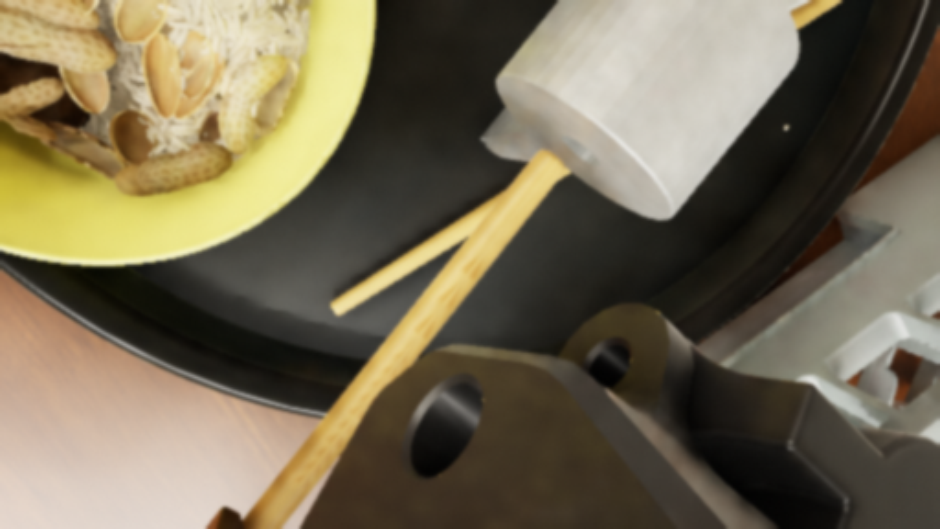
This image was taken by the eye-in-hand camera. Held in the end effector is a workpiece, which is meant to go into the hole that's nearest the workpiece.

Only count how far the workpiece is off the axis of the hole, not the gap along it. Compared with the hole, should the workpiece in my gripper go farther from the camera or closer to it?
It should go farther from the camera.
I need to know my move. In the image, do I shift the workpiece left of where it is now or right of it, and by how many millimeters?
Right of it, 4 mm
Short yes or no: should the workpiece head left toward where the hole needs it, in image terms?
No
